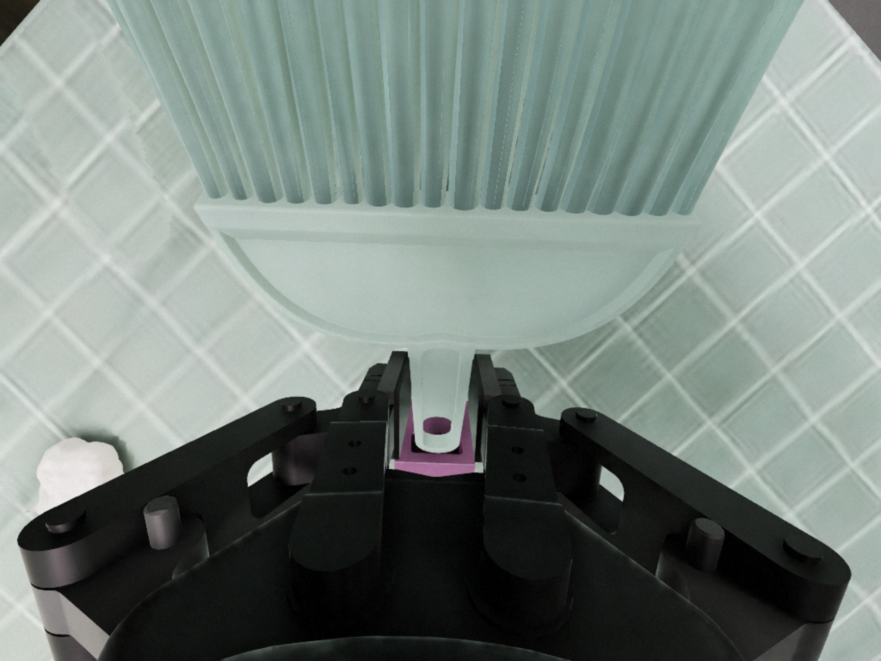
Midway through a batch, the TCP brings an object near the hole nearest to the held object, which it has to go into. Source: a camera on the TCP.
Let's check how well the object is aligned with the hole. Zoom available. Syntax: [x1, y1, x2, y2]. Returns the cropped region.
[340, 310, 540, 510]
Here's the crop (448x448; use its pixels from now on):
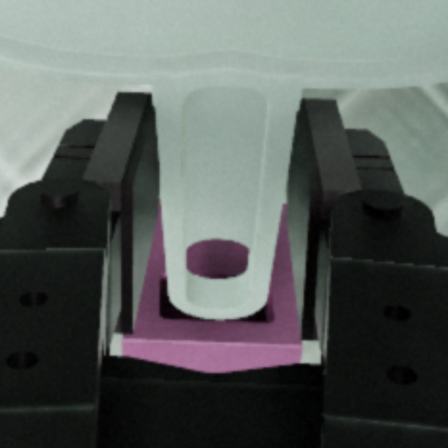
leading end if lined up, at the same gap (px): (216, 289)
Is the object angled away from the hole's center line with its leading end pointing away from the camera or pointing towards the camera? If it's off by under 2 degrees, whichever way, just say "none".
away
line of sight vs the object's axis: 26 degrees
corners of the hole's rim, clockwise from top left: (160, 272), (272, 276), (274, 323), (157, 318)
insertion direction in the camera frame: [-0.05, 0.80, 0.60]
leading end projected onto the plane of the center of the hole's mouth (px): (214, 311)
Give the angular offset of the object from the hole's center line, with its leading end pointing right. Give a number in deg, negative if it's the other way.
0
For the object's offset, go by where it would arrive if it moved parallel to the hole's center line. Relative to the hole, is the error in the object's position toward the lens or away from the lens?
Toward the lens
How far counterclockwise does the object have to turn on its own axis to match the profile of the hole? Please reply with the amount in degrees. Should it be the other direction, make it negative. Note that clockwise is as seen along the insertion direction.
+1
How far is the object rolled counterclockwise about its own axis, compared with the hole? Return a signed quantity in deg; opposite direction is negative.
-1
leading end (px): (215, 303)
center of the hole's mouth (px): (216, 297)
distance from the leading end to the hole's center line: 3.8 mm
